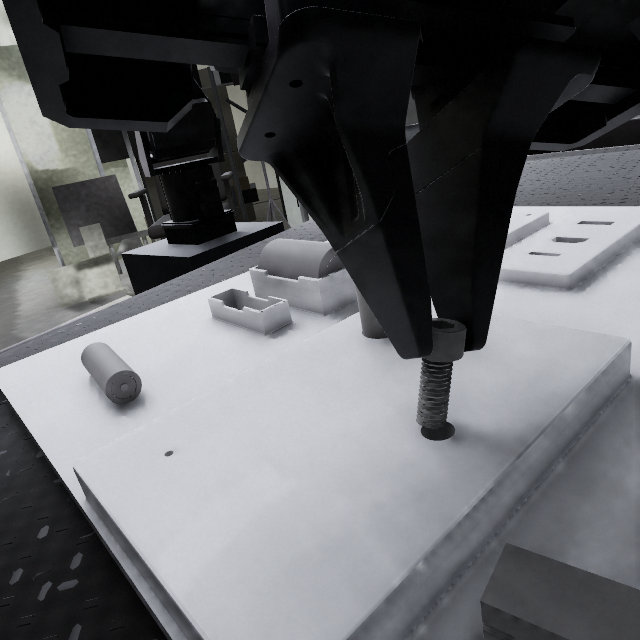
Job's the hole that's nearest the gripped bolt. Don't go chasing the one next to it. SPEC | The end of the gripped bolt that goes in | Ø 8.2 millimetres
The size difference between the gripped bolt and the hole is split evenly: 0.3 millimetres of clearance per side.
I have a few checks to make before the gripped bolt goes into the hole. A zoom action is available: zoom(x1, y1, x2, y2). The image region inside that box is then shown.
zoom(360, 290, 530, 460)
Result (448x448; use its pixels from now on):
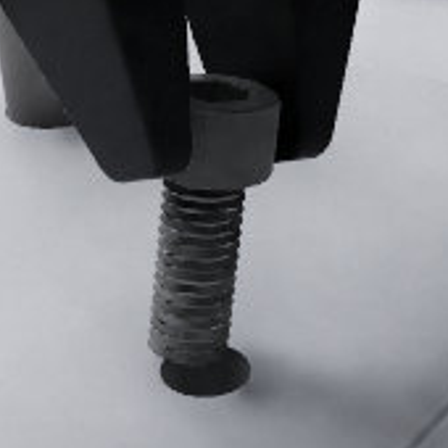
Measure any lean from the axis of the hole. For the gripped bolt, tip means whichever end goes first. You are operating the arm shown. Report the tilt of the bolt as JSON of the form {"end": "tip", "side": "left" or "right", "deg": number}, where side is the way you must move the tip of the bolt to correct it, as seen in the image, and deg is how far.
{"end": "tip", "side": "right", "deg": 11}
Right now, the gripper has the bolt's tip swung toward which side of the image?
Left
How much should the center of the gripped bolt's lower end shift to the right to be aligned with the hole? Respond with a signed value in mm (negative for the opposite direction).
1.6
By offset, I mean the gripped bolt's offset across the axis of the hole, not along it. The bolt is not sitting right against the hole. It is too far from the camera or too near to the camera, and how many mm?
Too far from the camera, by 2.5 mm.
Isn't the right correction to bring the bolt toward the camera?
Yes
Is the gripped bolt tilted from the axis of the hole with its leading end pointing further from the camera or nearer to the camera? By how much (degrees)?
7 deg nearer
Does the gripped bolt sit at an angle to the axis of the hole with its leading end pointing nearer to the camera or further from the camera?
nearer
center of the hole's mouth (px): [205, 369]
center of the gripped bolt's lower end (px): [187, 347]
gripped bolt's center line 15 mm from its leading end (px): [201, 215]
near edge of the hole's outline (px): [208, 395]
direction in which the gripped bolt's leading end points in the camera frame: [-0.03, 0.96, 0.29]
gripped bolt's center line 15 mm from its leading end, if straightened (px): [173, 222]
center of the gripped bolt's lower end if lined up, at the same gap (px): [204, 360]
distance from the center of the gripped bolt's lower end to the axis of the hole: 2.9 mm
